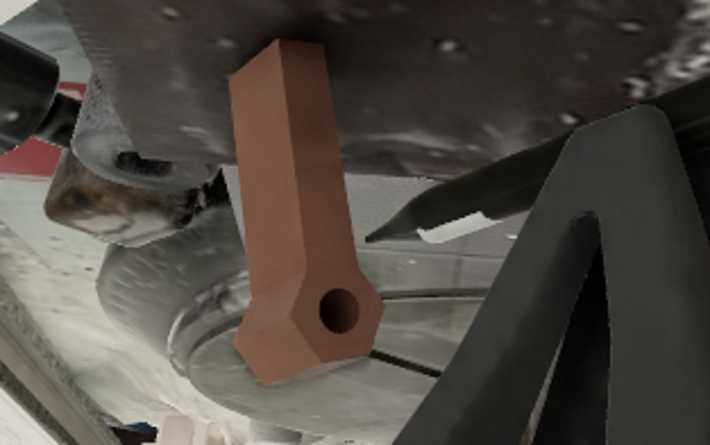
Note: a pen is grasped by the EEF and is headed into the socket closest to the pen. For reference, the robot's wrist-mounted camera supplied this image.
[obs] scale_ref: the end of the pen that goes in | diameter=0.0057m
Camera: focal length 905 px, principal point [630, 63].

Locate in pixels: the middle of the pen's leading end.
[368, 239]

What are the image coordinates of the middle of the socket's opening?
[339, 310]

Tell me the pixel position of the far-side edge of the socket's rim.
[357, 301]

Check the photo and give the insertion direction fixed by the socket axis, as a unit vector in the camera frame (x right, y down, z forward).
[-0.72, 0.39, 0.57]

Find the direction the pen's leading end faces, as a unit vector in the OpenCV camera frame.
[-0.75, 0.33, 0.57]

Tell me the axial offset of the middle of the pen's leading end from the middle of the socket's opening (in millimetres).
12

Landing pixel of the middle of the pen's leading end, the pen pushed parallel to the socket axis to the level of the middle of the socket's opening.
[332, 257]

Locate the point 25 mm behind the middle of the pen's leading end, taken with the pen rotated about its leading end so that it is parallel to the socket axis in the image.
[456, 194]

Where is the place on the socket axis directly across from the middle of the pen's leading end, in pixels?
[376, 294]

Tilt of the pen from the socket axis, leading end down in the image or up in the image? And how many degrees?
4° up

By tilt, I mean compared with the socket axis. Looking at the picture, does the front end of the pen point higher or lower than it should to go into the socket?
higher

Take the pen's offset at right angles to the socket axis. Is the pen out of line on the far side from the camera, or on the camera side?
On the far side from the camera, 3 mm.

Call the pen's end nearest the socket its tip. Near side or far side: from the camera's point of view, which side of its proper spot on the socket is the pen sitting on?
Far side
